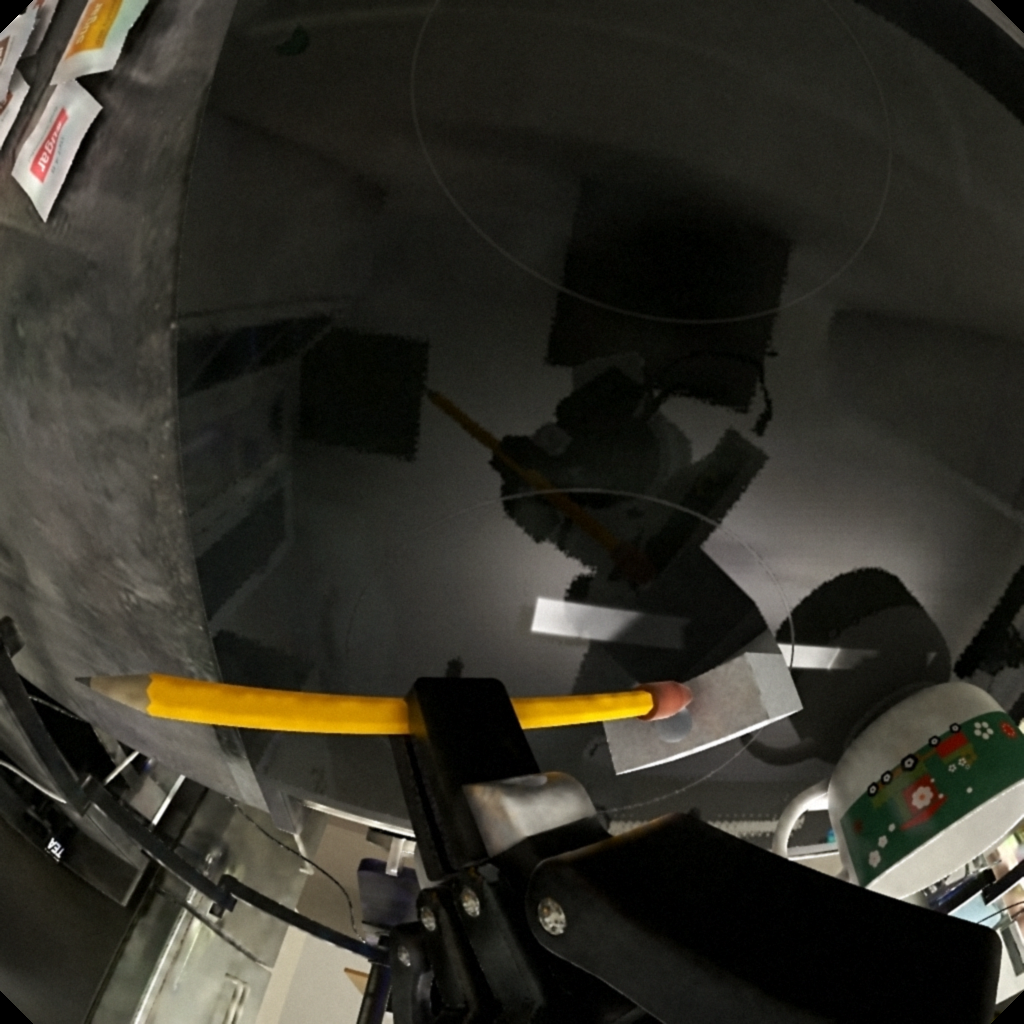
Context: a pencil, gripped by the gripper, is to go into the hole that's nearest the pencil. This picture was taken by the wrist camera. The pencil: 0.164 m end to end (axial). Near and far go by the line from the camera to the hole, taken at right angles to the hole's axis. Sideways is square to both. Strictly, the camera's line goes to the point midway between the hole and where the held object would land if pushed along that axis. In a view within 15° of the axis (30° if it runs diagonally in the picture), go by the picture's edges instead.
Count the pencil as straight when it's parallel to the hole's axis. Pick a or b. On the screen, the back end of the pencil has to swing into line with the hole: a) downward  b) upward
b
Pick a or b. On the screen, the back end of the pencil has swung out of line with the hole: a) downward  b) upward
a
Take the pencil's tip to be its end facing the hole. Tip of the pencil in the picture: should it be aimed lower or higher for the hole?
lower
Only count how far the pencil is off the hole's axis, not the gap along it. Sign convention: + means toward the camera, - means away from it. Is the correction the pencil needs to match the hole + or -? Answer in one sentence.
The correction is -.
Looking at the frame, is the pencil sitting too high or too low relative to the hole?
Too high
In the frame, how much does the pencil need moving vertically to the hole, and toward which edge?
8.9 mm, toward the bottom edge
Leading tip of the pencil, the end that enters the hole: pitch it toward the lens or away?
Away
